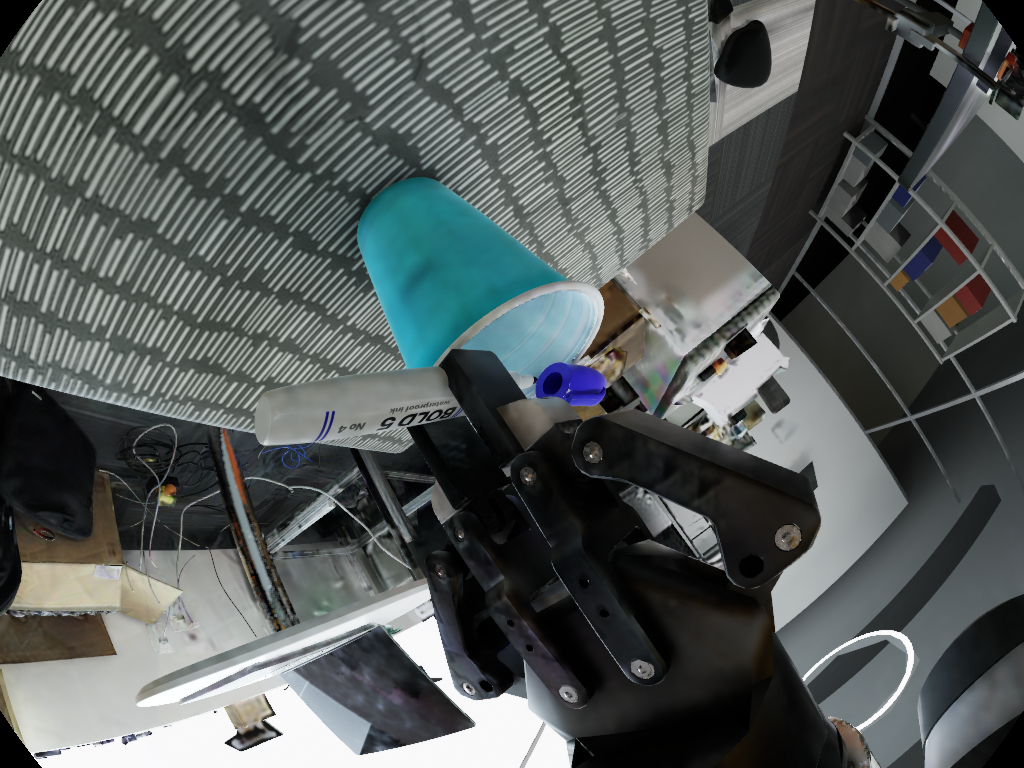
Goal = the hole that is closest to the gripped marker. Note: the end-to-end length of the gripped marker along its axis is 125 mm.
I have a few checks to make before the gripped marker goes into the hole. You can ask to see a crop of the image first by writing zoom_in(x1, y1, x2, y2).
zoom_in(500, 330, 600, 430)
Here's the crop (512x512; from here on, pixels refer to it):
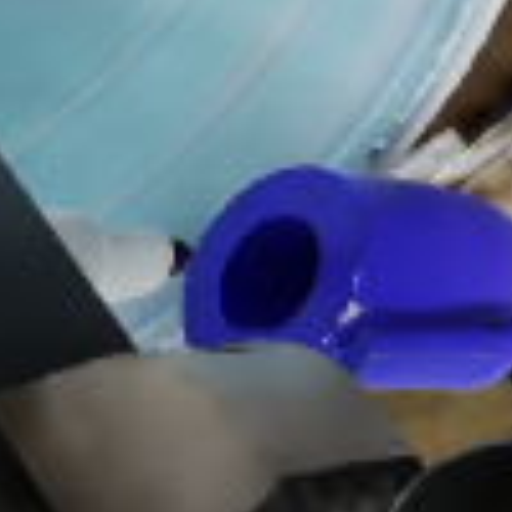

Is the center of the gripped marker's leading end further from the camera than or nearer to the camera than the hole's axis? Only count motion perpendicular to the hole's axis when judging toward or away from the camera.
Further

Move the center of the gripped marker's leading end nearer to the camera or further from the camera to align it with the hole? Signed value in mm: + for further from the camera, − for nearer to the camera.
-2

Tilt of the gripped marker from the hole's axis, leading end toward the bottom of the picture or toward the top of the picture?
Up

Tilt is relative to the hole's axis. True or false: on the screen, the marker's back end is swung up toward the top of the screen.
False

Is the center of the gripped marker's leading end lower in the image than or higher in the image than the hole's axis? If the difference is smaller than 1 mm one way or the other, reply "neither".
Higher

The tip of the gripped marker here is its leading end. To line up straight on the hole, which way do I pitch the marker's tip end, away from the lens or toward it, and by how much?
Toward the lens, 4°

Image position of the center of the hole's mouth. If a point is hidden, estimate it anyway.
(269, 275)

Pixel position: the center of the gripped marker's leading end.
(191, 255)

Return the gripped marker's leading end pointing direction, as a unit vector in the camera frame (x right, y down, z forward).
[0.53, -0.08, 0.84]

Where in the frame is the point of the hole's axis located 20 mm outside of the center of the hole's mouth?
(145, 273)

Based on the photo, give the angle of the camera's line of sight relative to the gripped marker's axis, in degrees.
29 deg

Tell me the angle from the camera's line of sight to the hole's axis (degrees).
31 deg

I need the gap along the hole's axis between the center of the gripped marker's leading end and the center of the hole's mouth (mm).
10 mm

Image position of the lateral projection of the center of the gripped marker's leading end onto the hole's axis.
(209, 274)

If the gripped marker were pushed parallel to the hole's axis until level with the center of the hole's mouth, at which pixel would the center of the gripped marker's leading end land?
(251, 257)

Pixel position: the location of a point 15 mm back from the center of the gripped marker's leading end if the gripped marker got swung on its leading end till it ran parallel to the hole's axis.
(90, 251)

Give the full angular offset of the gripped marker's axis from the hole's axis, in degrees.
7 deg
